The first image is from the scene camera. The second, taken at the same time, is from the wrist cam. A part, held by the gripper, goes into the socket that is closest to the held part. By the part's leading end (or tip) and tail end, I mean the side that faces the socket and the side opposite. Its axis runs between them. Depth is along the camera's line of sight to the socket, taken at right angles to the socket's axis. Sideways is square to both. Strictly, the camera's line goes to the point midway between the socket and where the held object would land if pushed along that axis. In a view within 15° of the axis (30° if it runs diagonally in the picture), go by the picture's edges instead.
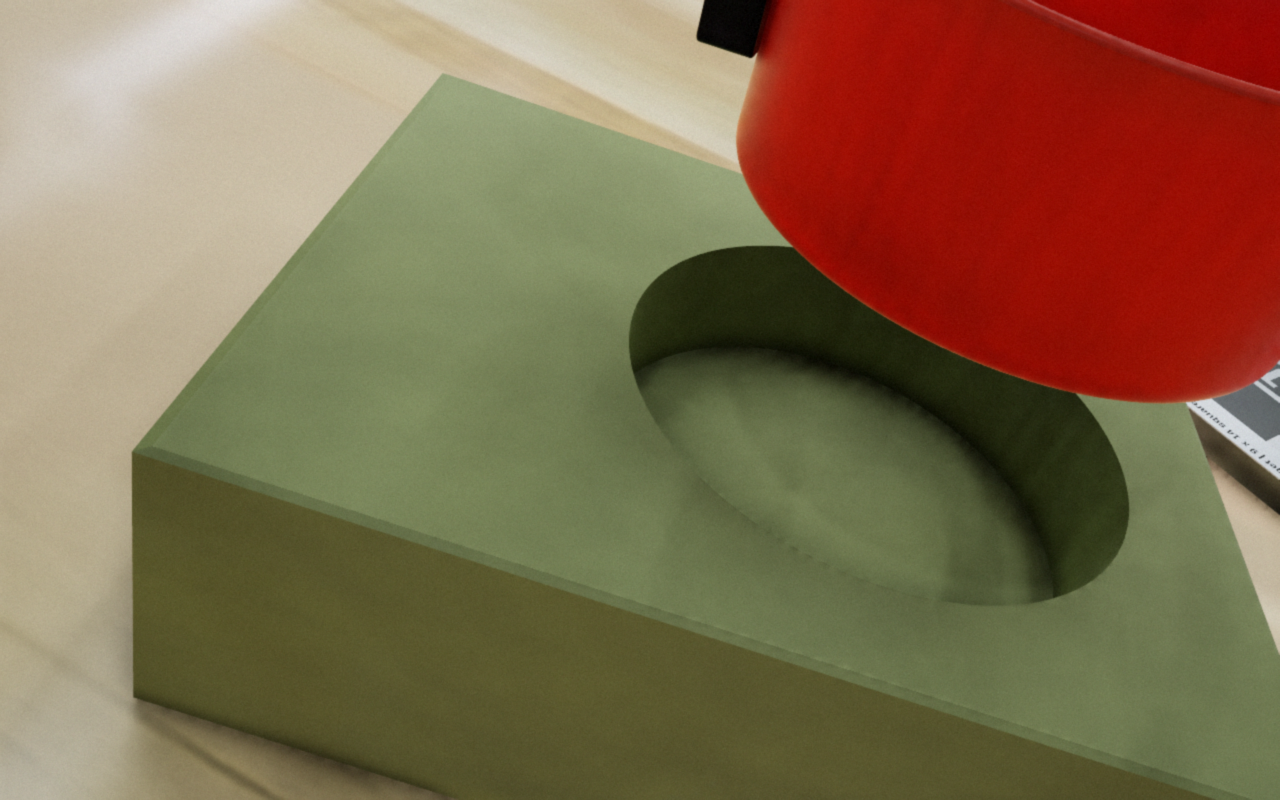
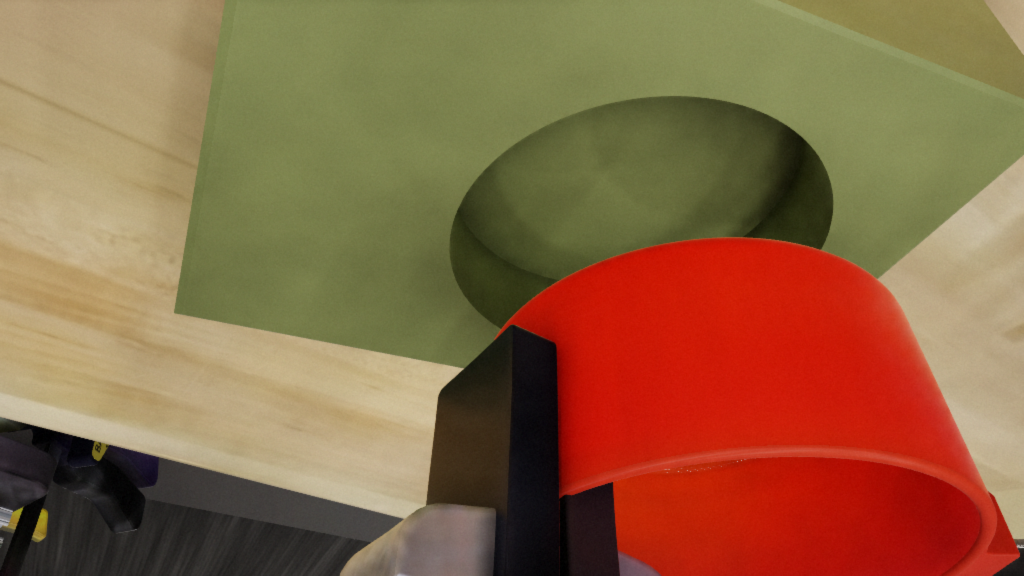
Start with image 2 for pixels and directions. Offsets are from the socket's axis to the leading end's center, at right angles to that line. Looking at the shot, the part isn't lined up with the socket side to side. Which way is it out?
Right
